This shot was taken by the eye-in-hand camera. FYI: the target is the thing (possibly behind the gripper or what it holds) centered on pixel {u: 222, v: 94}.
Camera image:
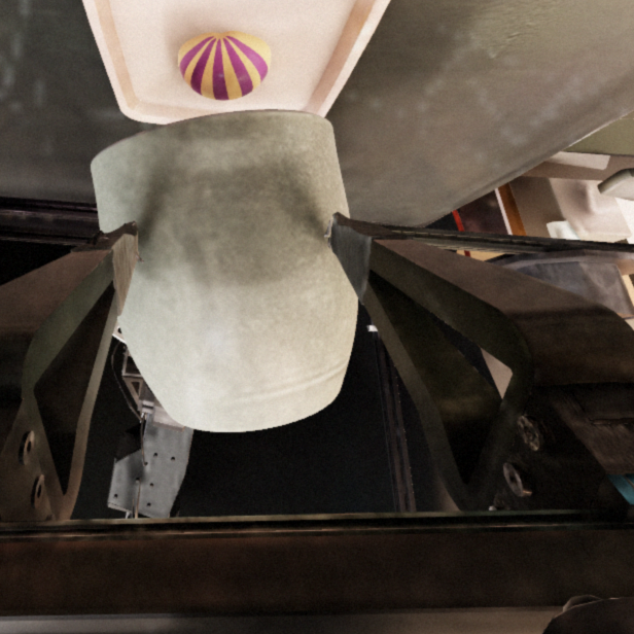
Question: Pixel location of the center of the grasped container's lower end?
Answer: (212, 151)
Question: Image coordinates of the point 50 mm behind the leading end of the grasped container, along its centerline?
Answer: (228, 249)
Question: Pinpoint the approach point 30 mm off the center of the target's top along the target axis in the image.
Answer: (220, 139)
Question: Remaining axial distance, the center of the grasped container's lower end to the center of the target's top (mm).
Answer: 38.7 mm
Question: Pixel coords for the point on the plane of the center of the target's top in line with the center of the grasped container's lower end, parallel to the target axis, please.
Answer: (215, 91)
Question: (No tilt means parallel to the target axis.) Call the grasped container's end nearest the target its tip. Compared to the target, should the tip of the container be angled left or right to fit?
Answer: Right.
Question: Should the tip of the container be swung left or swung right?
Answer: It should be swung right.
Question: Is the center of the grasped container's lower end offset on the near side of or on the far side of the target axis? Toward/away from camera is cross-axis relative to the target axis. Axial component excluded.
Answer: Near side
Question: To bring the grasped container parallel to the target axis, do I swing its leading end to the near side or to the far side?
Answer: Far side
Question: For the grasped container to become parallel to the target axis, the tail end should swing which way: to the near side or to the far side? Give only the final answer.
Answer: Near side
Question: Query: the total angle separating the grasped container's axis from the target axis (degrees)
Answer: 17 deg
